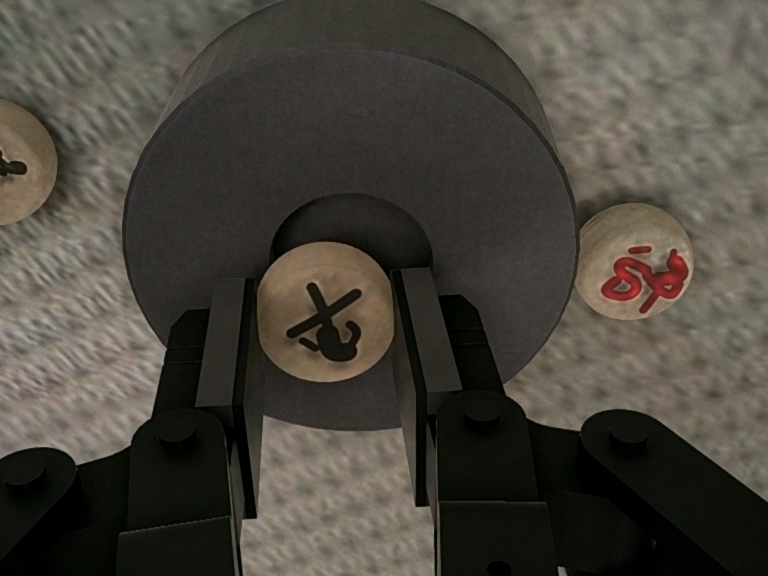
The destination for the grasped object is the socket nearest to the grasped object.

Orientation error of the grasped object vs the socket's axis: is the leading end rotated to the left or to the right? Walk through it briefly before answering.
Leading end at [324, 296]
10 mm back along its center line: [326, 327]
If it were straight, that would be at [321, 329]
The difference has a component of 4.9 px to the right
At about 5.83 px/mm, that's 4.9 / 5.83 = 0.8 mm
Its tail end leans asin(0.8 / 10) = 5° that way, so its leading end points to the left
So: left
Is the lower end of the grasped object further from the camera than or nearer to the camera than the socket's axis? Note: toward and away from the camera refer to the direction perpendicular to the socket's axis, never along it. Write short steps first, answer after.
Leading end at [324, 296], socket at [351, 265]
Gap along the axis ≈ 4.1 mm
Pushed straight in, it lands at [325, 283]
Its miss has a component of 20.3 px further from the camera
Scale that way ≈ 4.55 px/mm
Offset = 20.3 / 4.55 = 4.5 mm
So: further
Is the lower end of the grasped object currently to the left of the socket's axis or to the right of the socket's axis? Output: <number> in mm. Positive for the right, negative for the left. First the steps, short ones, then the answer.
Leading end at [324, 296], socket at [351, 265]
Gap along the axis ≈ 4.1 mm
Pushed straight in, it lands at [325, 283]
Its miss has a component of 23.7 px to the left
Scale that way ≈ 5.46 px/mm
Offset = 23.7 / 5.46 = 4.3 mm
So: -4.3
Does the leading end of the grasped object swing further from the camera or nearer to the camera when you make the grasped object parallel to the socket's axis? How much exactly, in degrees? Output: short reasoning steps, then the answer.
If it were straight, the grasped object would be seen about 35° from end-on
It's seen about 32° from end-on
Its tail end leans 35 - 32 = 3° nearer to the camera, so its leading end points further from the camera
So: 3 degrees nearer
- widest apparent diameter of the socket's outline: 164 px
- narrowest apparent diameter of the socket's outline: 137 px
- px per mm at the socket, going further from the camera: 4.6
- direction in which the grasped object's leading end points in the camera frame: [-0.08, -0.52, 0.85]
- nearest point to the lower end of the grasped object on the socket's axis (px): [350, 277]
